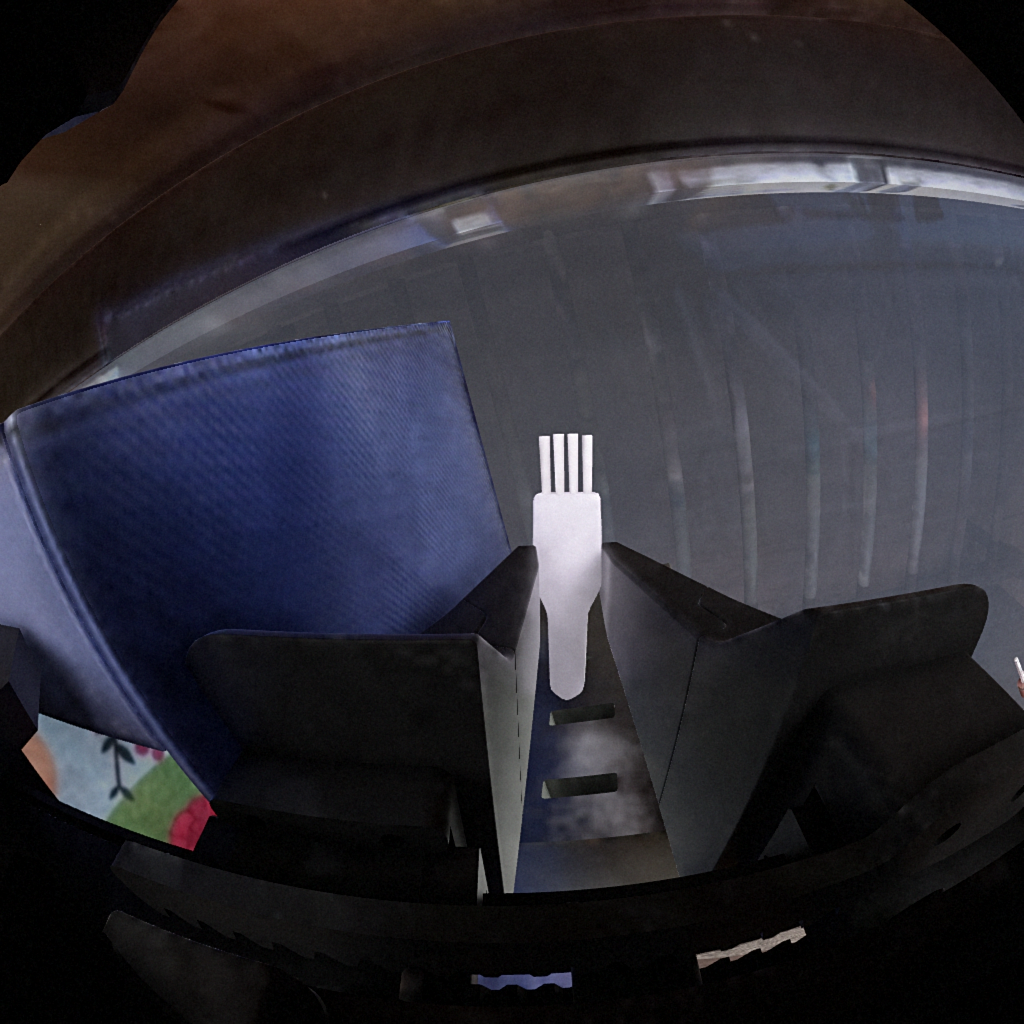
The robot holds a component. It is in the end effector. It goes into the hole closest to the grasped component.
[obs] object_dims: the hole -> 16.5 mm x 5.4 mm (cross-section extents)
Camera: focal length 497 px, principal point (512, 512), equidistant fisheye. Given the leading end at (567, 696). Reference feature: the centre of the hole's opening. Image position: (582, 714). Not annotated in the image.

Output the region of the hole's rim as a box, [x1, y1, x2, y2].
[549, 702, 615, 725]
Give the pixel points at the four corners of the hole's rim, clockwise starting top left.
(550, 710), (614, 702), (615, 717), (549, 725)
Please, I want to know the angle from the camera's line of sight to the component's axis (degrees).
60.5 degrees
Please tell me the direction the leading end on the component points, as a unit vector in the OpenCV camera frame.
[0.03, 0.99, 0.14]
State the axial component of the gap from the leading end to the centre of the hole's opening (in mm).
7 mm
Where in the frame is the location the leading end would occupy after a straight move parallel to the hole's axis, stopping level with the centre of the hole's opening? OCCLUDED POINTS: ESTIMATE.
(572, 715)
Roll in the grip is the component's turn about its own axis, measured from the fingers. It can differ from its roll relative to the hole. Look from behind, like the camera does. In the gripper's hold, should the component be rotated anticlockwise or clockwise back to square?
It should be rotated anticlockwise by 11.4 degrees.
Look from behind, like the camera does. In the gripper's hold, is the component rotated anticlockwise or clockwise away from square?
It's rotated clockwise by 11.4 degrees.
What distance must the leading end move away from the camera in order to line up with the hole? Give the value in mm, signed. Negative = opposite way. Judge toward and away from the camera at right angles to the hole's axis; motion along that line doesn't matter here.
-1
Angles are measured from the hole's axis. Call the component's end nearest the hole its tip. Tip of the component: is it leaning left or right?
Left.
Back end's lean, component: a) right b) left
a
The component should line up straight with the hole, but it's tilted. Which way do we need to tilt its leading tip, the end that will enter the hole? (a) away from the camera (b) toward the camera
a
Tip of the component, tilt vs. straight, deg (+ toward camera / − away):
11.4°
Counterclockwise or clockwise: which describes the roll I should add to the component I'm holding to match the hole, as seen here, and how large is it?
Counterclockwise, 2.2°.
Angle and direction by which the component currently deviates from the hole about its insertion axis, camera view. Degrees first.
2.2° clockwise
